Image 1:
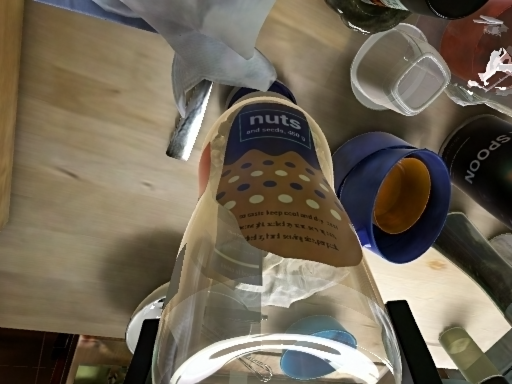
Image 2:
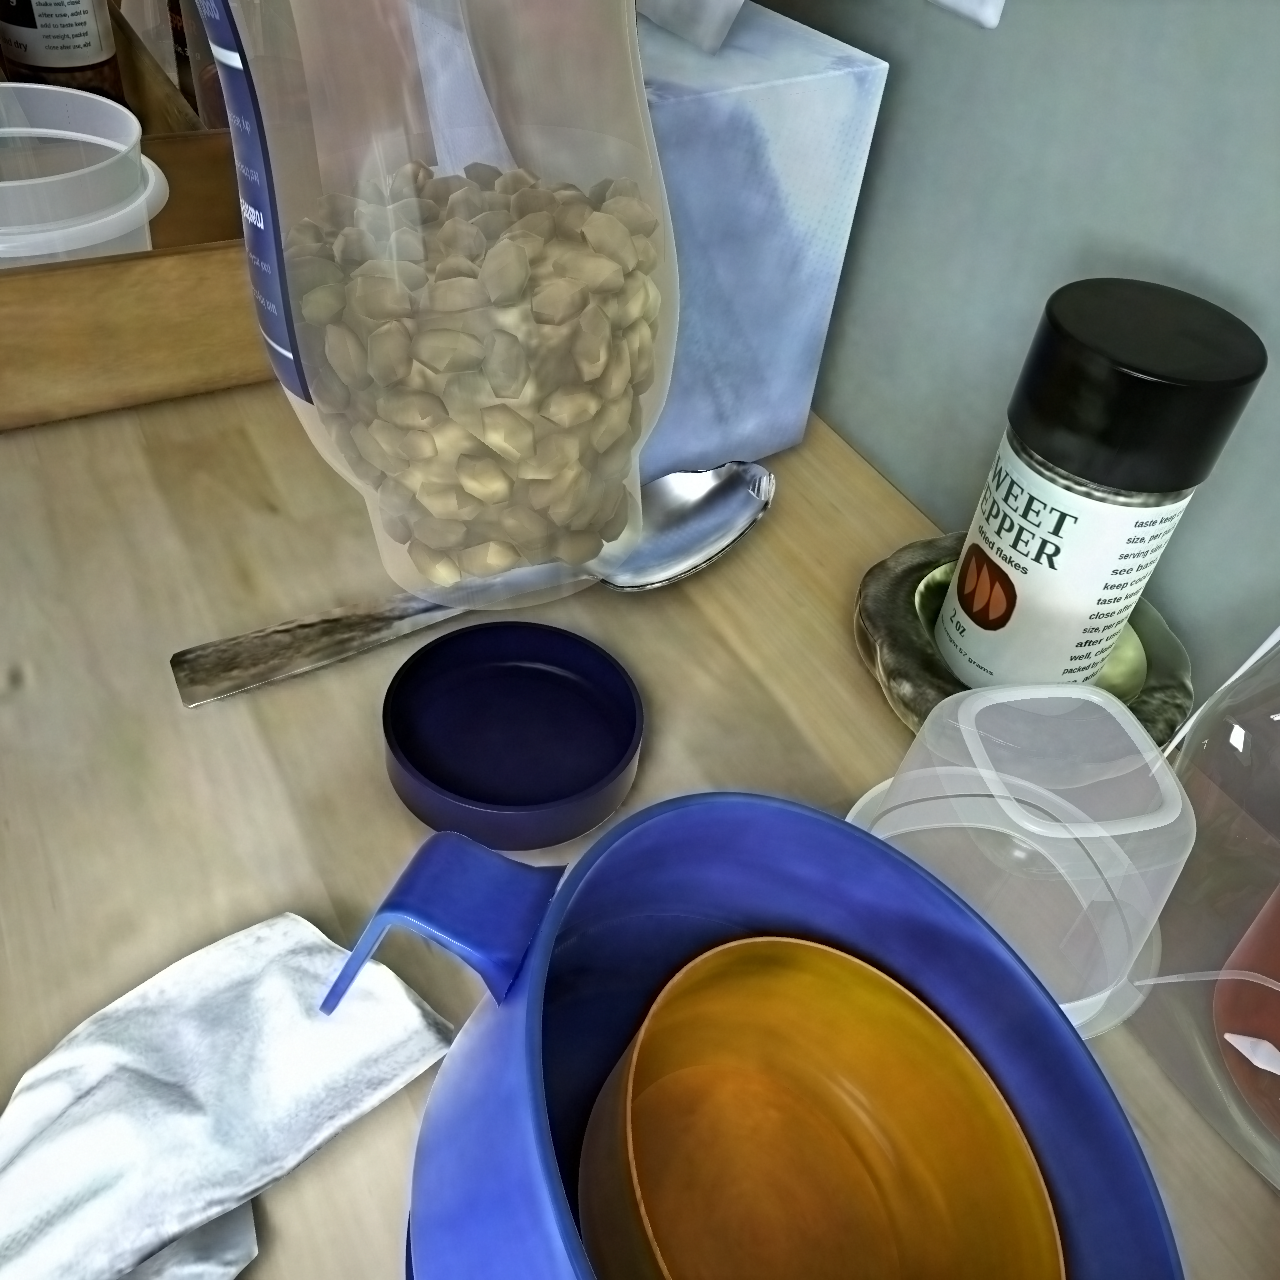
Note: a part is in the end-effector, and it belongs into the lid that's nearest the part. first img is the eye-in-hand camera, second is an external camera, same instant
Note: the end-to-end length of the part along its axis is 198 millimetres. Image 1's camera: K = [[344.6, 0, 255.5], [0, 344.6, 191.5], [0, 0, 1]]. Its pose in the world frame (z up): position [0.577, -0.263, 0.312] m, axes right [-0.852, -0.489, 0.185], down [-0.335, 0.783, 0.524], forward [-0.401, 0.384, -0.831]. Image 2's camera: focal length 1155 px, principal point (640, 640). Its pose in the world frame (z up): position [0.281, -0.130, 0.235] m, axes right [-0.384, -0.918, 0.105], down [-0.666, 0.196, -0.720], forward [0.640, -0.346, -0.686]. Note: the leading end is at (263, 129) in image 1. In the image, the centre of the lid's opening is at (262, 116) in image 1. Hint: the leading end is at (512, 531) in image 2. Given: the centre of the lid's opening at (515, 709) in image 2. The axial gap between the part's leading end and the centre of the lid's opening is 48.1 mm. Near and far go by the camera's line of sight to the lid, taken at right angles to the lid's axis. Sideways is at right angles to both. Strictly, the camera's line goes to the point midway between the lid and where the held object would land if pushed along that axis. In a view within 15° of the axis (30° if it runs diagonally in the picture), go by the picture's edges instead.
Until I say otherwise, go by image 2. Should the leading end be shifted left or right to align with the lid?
right

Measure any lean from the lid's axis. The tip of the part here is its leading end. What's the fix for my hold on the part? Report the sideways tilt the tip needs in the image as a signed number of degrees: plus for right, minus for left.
-9°

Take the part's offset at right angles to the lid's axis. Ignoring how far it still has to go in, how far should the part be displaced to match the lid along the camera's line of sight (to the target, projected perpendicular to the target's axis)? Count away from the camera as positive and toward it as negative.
-11.7 mm

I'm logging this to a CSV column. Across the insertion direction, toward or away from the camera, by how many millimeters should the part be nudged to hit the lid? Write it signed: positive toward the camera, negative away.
11.7

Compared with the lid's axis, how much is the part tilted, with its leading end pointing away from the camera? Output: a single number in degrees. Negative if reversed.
-6

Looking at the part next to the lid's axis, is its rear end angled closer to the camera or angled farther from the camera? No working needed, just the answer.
farther

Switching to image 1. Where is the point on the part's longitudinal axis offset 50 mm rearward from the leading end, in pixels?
(264, 160)

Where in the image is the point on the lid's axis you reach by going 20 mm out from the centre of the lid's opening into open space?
(267, 124)

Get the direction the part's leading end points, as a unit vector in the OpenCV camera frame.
[0.00, -0.56, 0.83]

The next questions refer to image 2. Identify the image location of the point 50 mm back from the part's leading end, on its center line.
(480, 327)

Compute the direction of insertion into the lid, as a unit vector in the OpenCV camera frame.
[-0.10, 0.72, 0.69]

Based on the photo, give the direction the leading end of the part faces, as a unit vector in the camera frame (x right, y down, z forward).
[0.06, 0.78, 0.62]

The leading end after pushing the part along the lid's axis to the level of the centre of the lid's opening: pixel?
(506, 675)

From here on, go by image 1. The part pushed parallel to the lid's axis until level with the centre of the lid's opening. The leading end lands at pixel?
(252, 109)
